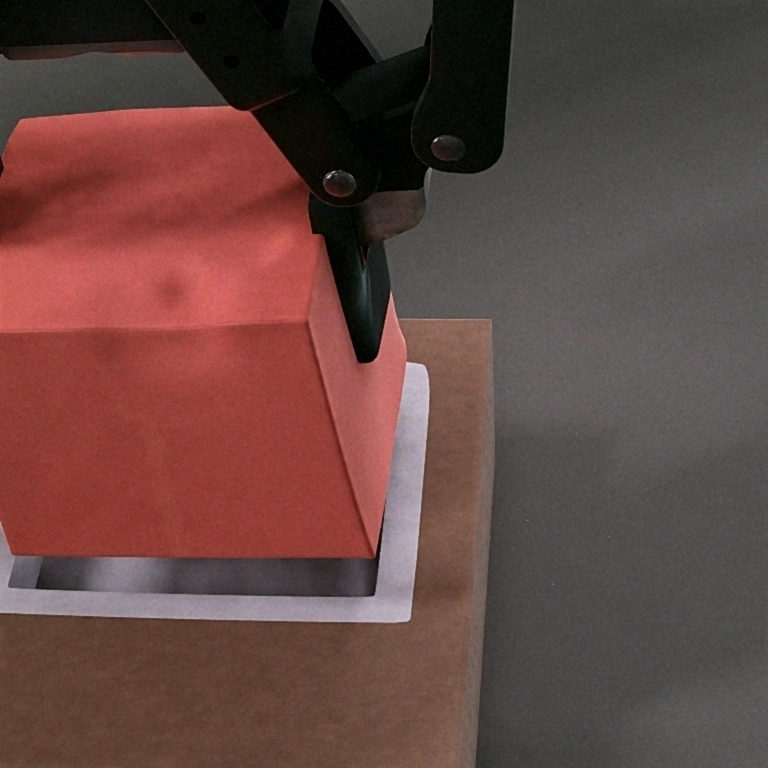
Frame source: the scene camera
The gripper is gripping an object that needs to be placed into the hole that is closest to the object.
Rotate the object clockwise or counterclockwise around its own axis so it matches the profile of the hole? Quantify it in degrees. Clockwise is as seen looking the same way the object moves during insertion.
Counterclockwise, 3 degrees

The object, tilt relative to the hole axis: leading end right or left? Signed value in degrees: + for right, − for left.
4

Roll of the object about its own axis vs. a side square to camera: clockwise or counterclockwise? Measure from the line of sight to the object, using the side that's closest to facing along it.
Clockwise

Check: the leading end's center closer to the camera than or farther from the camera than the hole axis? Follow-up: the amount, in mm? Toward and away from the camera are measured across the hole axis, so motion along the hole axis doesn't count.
Closer, 4.2 mm

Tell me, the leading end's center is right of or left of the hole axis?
Right

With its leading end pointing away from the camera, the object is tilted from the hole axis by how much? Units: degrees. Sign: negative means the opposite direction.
1
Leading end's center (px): (220, 444)
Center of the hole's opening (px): (212, 479)
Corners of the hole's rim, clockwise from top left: (67, 374), (400, 378), (375, 598), (5, 590)
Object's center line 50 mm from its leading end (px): (171, 226)
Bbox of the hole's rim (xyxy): [5, 374, 400, 598]
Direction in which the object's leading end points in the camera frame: [0.12, 0.76, 0.64]
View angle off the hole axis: 50 degrees

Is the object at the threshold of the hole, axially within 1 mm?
No
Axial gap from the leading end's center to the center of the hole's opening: 11.7 mm
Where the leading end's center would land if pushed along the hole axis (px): (225, 492)
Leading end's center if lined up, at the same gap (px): (206, 431)
